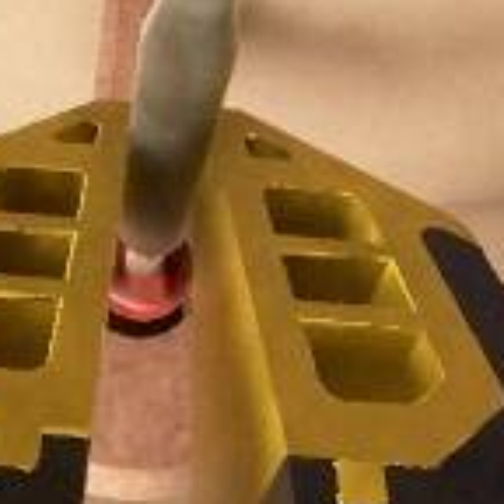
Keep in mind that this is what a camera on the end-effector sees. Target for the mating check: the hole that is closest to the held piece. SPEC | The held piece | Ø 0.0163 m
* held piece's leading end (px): (141, 275)
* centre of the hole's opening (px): (137, 284)
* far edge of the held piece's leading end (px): (149, 232)
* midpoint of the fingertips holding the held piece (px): (163, 131)
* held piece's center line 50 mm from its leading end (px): (171, 130)
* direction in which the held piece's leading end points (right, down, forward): [0.00, 0.47, 0.88]
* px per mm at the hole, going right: 5.8
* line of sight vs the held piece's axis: 21°
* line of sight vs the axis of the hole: 25°
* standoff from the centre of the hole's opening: 4.5 mm
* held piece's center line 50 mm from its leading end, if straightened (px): (173, 107)
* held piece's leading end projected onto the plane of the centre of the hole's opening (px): (138, 286)

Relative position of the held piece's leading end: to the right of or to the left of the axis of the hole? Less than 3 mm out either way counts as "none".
none

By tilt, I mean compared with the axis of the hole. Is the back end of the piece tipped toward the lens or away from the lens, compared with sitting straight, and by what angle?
Toward the lens, 4°

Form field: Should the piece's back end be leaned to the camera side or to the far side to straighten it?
The back end should be leaned 4° to the far side.
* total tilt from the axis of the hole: 4°
